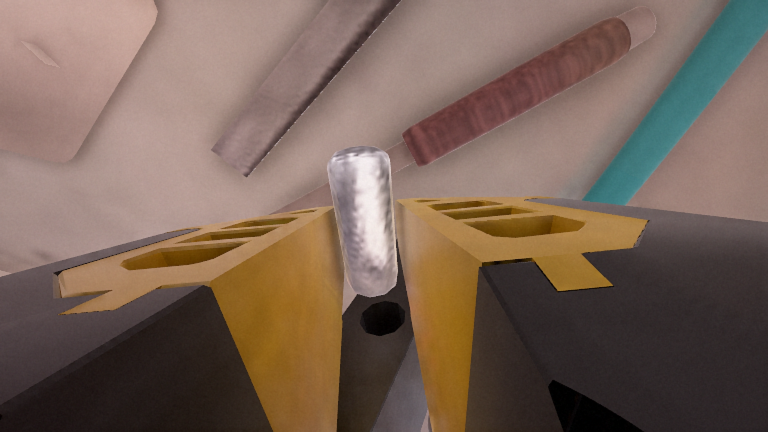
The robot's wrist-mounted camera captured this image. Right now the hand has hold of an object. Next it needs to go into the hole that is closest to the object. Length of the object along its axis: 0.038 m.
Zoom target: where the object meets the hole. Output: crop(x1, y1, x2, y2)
crop(170, 42, 560, 432)
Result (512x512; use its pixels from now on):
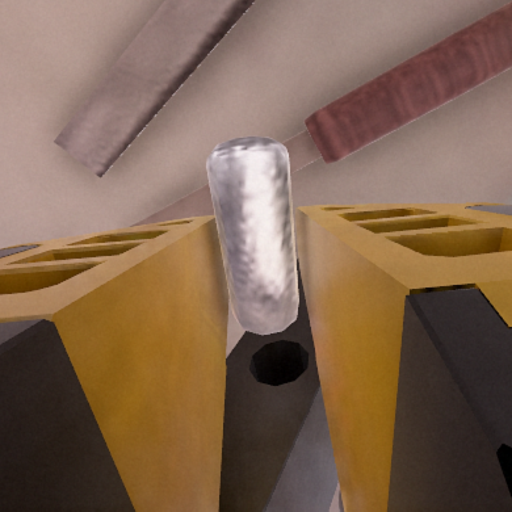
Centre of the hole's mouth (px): [279, 361]
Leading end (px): [267, 316]
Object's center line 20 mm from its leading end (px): [257, 235]
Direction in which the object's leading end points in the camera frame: [0.08, 0.86, 0.51]
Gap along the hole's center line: 18.0 mm
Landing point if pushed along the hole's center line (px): [281, 378]
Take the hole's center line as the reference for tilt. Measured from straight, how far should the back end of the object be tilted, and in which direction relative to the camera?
4°, away from the camera
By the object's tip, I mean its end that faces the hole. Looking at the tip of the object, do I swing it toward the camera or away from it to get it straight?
Toward
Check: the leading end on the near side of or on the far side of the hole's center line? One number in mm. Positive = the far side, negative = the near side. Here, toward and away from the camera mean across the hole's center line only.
-5.2
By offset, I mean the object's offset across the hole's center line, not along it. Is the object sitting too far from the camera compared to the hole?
No
